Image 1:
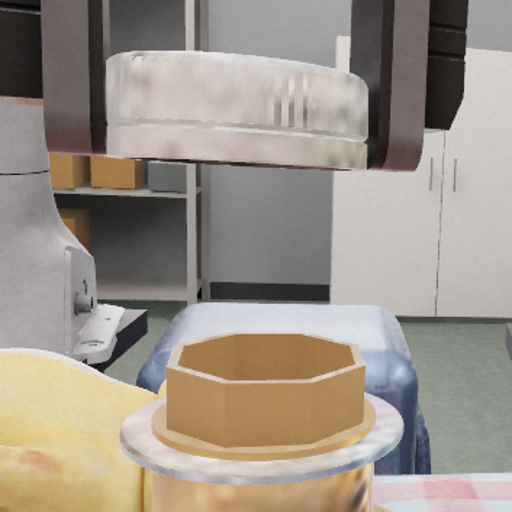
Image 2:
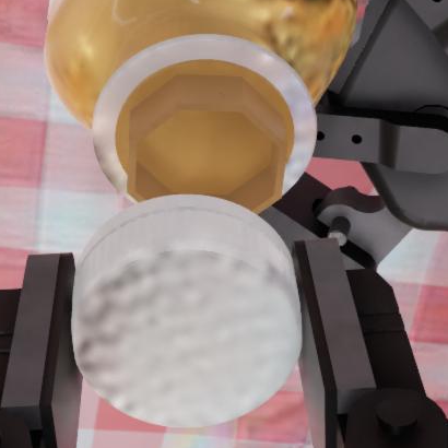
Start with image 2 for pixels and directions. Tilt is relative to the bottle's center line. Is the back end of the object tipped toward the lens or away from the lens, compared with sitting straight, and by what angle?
Toward the lens, 6°
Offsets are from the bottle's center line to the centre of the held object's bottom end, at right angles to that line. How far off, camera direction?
1.8 mm too far from the camera.
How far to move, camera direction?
1.8 mm toward the camera.
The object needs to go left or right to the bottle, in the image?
Right
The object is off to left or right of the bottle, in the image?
Left
